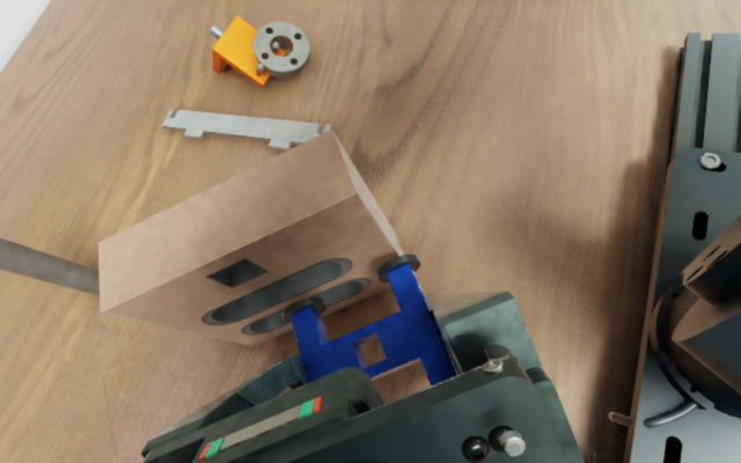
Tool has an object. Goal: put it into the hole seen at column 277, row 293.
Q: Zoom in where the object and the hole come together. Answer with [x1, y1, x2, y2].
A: [170, 33, 600, 463]
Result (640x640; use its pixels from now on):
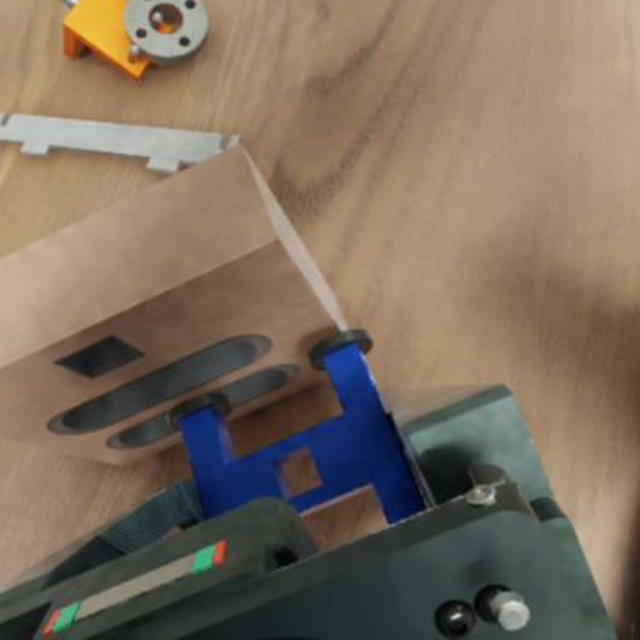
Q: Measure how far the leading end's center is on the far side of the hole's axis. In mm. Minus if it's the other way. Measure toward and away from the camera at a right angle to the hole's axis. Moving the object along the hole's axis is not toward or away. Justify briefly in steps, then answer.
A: Leading end at (267, 376), hole at (160, 387)
Gap along the axis ≈ 15.7 mm
Pushed straight in, it lands at (254, 336)
Its miss has a component of 22.3 px to the near side
Scale that way ≈ 1.12 px/mm
Offset = 22.3 / 1.12 = 19.9 mm
Final answer: -19.9
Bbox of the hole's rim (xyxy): [61, 341, 256, 428]
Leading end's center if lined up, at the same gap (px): (169, 427)
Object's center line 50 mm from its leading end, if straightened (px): (317, 526)
